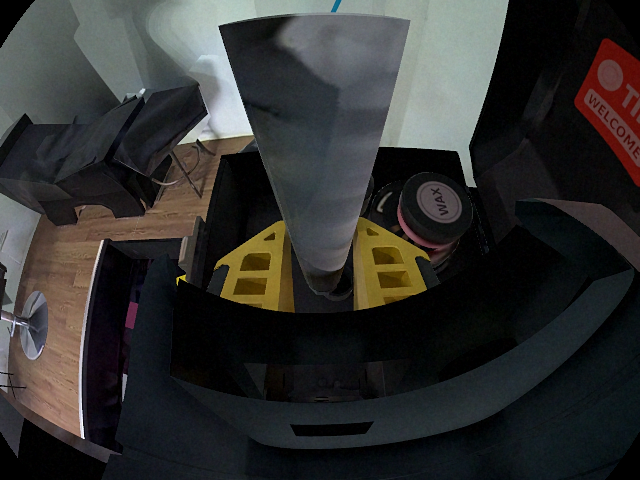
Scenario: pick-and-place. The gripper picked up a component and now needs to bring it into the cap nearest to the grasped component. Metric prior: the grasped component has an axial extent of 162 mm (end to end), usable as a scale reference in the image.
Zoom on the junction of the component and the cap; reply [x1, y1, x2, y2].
[270, 220, 380, 330]
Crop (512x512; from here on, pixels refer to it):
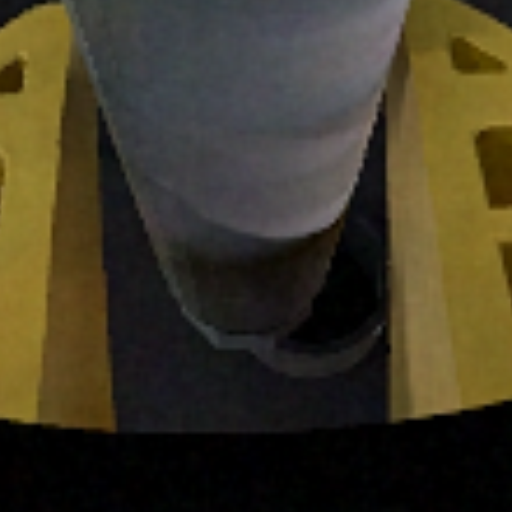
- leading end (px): (246, 287)
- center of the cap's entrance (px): (313, 275)
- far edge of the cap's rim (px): (315, 209)
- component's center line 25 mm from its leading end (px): (245, 236)
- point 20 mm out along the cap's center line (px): (318, 234)
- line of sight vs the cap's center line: 17°
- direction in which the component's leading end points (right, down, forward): [0.02, 0.42, 0.91]
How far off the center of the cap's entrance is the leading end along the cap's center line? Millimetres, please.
Hard to tell from this far: about 0 to 11 mm. A closer look would help.
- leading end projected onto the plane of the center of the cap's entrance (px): (247, 300)
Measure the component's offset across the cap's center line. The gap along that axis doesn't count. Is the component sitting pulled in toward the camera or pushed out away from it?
Pulled in toward the camera, 4.6 mm.
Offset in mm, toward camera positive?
4.6 mm
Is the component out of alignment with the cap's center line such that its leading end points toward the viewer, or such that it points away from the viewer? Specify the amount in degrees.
1° away
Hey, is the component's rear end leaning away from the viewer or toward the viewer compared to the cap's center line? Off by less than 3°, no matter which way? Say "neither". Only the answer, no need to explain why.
neither
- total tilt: 1°
